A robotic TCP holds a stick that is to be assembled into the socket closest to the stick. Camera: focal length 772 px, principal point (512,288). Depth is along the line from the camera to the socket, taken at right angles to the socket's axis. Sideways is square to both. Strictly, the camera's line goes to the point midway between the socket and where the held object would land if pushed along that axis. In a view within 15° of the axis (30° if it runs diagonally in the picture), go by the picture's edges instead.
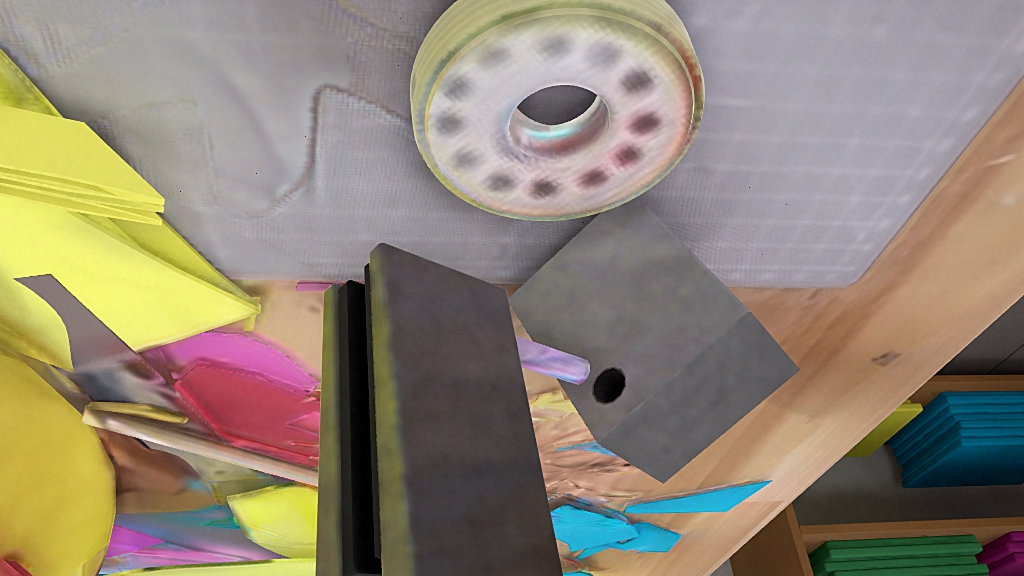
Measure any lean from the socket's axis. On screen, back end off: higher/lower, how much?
Lower, 12.3°
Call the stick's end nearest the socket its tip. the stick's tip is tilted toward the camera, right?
yes
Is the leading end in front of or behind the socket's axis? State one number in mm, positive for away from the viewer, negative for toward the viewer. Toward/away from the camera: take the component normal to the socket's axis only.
3.4
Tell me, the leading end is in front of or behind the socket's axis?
Behind
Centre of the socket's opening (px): (609,385)
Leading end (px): (580,371)
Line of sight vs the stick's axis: 45.0°
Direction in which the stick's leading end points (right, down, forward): [0.73, 0.29, 0.62]
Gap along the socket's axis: 6.8 mm
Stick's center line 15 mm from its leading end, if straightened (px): (544,345)
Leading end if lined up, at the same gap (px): (593,374)
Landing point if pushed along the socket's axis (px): (596,382)
